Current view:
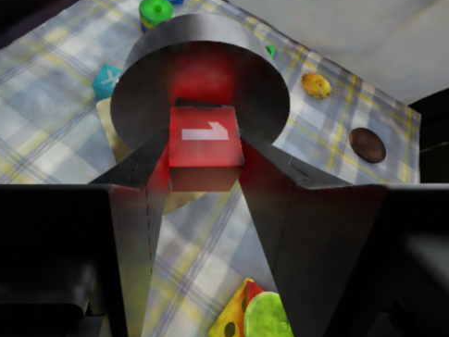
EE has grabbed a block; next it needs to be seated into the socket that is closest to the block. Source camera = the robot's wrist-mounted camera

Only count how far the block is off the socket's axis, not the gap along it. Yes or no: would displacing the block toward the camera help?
No
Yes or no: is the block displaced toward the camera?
Yes
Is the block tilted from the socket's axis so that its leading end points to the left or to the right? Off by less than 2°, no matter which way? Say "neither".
neither
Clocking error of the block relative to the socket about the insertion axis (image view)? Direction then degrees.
CCW 11 deg
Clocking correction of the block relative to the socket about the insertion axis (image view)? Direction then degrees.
CW 11 deg
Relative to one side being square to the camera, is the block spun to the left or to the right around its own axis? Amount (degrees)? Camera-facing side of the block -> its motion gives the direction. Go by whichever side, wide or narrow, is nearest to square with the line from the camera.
7° right
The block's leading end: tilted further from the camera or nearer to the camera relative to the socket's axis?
nearer
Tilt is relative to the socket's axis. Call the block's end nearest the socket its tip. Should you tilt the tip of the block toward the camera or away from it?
away
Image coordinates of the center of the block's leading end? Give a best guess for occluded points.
(200, 124)
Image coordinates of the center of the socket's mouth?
(198, 123)
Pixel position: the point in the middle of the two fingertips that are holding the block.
(197, 138)
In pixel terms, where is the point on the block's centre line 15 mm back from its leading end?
(201, 151)
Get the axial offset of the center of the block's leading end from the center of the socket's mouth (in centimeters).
0.35
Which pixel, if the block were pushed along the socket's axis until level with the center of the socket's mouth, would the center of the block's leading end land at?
(199, 119)
